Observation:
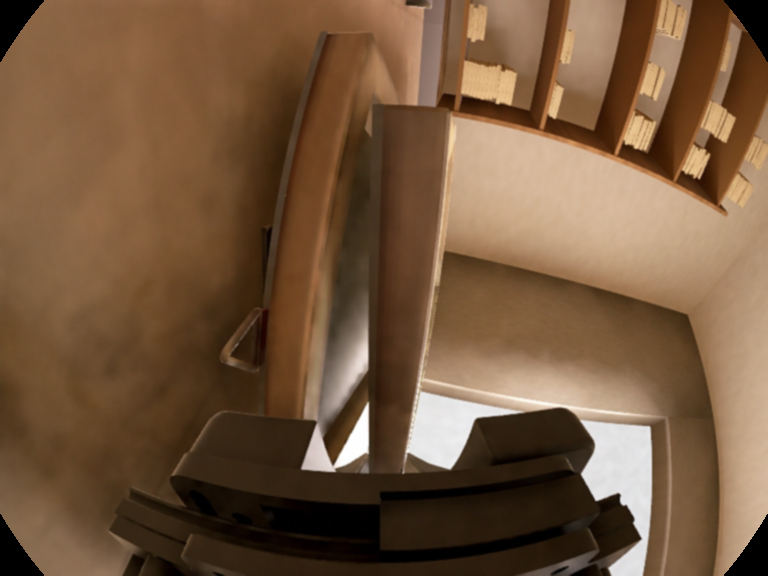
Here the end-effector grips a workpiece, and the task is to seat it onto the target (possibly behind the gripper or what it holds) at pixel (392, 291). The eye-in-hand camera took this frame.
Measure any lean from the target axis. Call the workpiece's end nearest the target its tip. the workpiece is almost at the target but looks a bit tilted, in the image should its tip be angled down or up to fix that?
its tip should be angled up.
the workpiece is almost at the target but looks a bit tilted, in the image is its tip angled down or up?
its tip is angled down.
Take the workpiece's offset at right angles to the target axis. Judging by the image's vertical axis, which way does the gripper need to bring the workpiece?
Down
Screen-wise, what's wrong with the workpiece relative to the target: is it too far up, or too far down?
It's too far up on the screen.
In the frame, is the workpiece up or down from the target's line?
It's up from the line in the frame.
